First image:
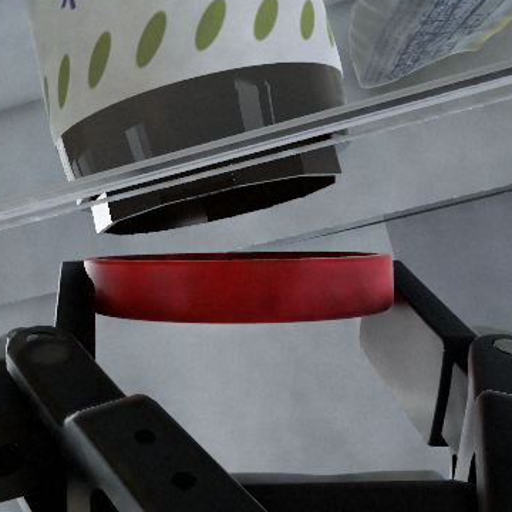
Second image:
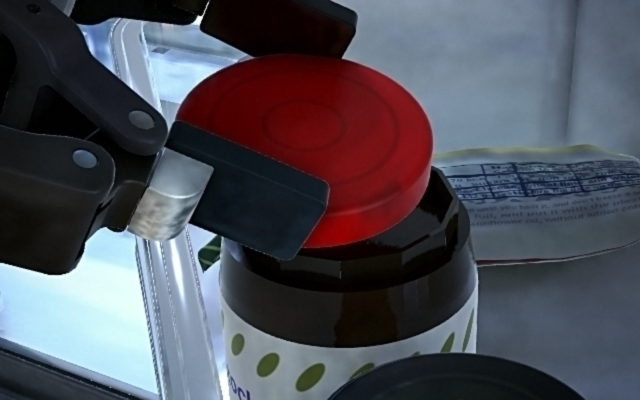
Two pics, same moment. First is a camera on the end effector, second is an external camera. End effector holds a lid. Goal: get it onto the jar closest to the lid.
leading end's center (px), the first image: (233, 255)
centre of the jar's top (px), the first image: (219, 208)
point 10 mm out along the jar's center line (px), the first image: (229, 251)
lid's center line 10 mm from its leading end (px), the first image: (235, 302)
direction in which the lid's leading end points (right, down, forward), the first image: [-0.02, -1.00, 0.09]
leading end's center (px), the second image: (302, 159)
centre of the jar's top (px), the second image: (345, 197)
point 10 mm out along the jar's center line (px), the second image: (344, 163)
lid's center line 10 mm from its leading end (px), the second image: (304, 128)
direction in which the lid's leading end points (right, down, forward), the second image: [-0.06, 0.74, 0.67]
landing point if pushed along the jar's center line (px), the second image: (304, 199)
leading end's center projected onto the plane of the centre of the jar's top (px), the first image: (221, 202)

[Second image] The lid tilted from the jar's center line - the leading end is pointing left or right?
left

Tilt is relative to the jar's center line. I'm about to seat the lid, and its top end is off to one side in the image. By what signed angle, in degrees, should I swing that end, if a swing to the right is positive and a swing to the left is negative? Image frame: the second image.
-5.1°

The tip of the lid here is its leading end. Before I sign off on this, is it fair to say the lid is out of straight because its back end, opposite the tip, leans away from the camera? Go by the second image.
No

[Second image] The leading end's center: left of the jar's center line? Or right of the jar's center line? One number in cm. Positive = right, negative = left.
-1.05

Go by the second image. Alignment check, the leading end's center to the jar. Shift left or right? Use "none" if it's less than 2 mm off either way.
right

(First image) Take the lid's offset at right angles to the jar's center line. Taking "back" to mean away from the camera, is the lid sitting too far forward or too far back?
too far forward

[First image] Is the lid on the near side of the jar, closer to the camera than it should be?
Yes
